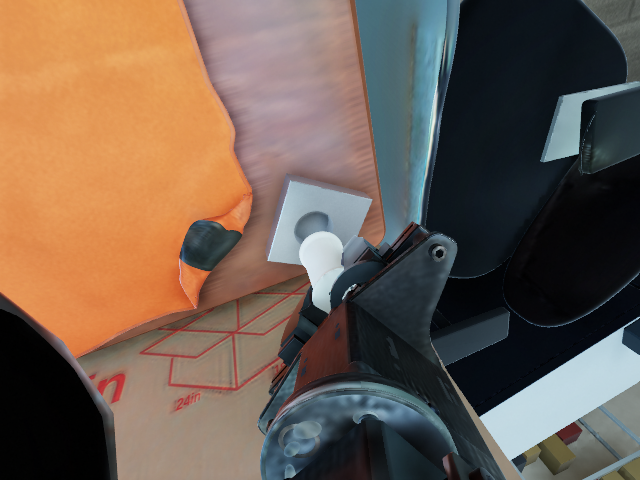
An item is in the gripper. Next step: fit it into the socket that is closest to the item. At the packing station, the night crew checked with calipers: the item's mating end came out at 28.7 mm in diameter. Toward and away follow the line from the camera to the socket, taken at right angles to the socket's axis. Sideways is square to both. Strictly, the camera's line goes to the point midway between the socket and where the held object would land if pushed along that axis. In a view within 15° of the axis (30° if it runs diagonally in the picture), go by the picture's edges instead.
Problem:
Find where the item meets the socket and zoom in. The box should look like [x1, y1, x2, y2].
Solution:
[220, 170, 360, 310]
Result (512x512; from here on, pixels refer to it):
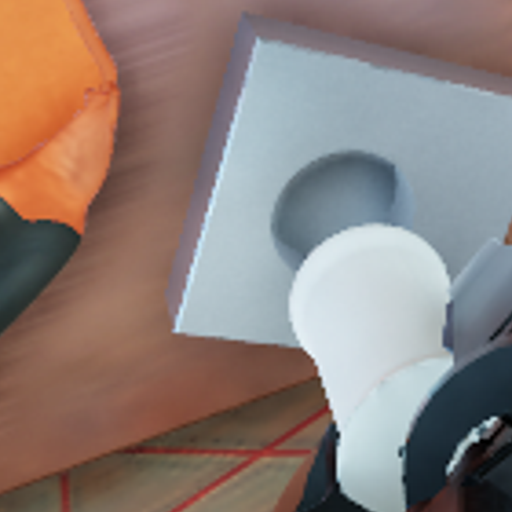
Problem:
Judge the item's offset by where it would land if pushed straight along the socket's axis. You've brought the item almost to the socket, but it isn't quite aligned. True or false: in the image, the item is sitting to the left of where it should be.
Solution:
True
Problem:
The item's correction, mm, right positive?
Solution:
3.1 mm
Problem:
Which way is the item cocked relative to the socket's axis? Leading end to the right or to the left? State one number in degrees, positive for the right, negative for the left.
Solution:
+0.9
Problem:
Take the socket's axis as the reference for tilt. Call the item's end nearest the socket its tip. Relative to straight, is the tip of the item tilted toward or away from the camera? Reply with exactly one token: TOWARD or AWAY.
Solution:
AWAY
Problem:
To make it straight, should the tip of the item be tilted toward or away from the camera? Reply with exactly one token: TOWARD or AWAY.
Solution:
TOWARD
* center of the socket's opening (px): x=344, y=219
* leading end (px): x=368, y=297
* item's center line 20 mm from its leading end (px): x=395, y=351
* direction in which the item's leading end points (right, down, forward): [-0.21, -0.40, 0.89]
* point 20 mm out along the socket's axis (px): x=372, y=269
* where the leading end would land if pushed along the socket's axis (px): x=330, y=227
